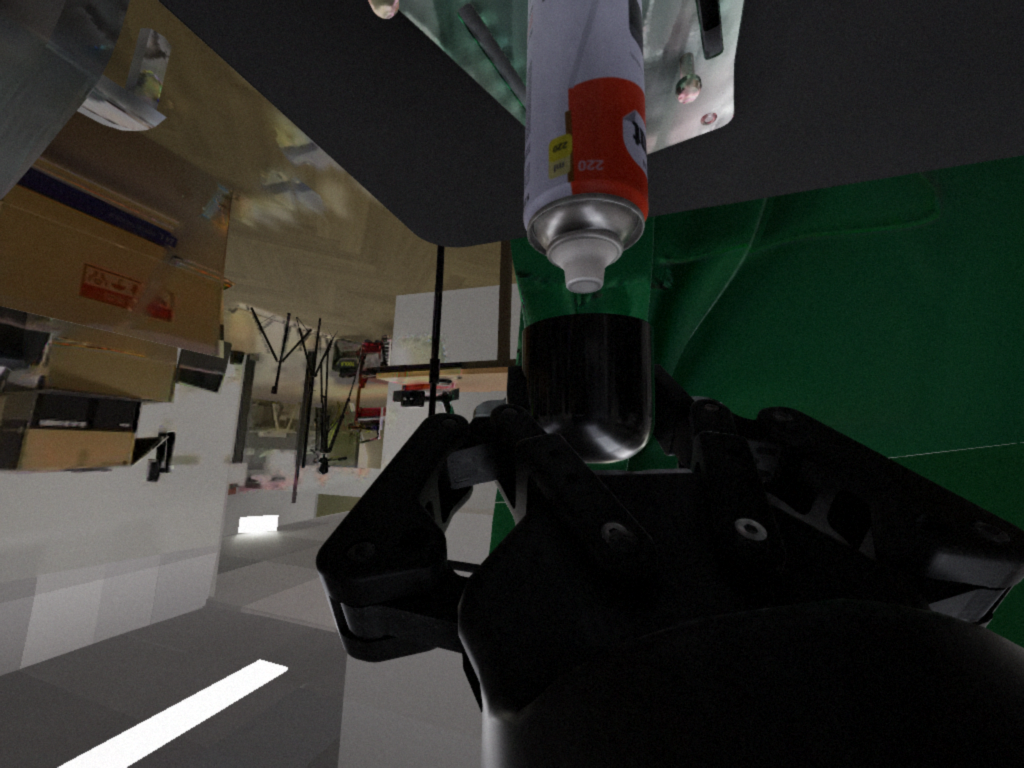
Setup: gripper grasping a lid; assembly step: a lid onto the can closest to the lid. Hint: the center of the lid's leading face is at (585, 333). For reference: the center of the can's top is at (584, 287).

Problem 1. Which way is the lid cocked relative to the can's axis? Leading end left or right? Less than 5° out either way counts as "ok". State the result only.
ok
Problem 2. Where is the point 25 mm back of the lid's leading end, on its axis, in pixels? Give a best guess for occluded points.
(586, 393)
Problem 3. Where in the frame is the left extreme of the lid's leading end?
(522, 335)
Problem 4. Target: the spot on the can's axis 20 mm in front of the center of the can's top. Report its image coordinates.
(584, 332)
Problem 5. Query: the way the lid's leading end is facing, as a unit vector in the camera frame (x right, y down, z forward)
[0.02, -0.99, 0.15]
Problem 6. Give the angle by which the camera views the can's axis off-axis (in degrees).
67
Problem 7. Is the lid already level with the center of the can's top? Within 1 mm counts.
no
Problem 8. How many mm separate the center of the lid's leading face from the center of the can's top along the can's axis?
20.0 mm
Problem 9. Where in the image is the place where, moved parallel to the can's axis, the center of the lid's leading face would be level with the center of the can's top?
(585, 288)
